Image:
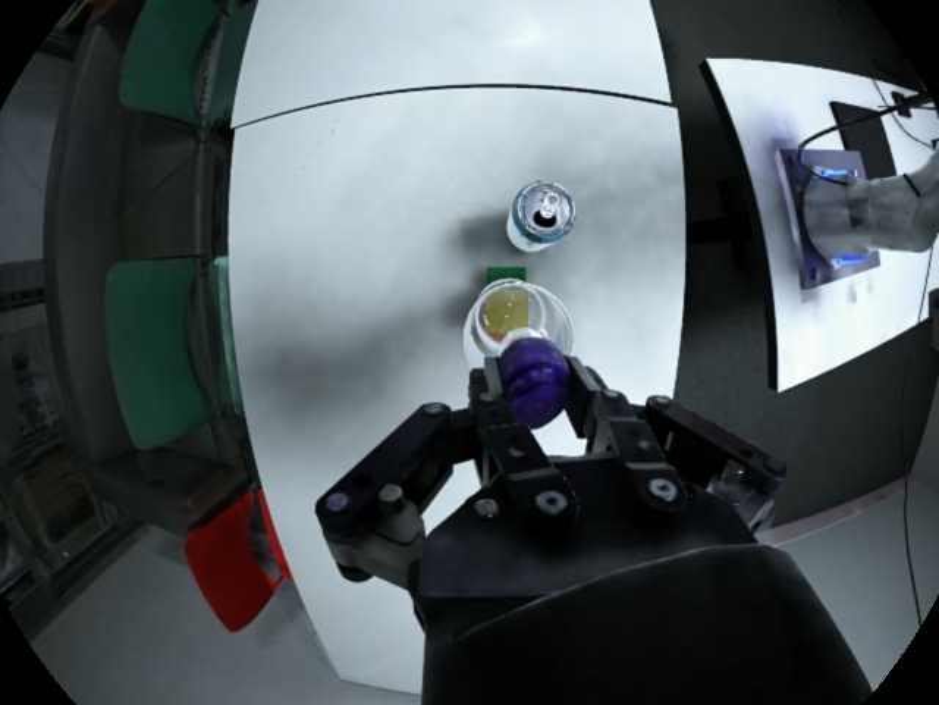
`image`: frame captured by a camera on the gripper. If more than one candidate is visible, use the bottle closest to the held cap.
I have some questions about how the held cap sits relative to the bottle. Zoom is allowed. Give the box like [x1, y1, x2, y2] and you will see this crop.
[440, 300, 590, 450]
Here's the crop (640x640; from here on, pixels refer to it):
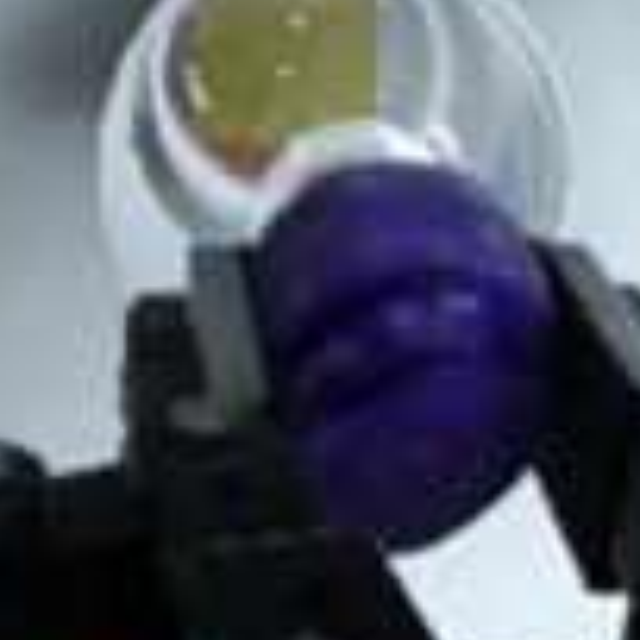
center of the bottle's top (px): [366, 254]
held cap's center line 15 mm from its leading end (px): [408, 374]
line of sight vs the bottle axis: 14°
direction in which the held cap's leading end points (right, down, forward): [-0.01, -0.55, 0.84]
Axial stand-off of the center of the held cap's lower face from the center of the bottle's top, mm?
Unclear when looking along the axis: roughly 10 to 29 mm. A side view would help.
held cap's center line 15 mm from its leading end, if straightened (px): [401, 326]
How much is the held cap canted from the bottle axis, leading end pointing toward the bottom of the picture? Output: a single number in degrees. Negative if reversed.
-20
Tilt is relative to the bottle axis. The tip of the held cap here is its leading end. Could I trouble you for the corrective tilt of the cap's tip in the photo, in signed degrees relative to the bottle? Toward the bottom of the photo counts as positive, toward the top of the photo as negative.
+20°
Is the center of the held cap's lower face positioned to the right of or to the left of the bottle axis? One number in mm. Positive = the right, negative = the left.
+1.0
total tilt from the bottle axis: 21°
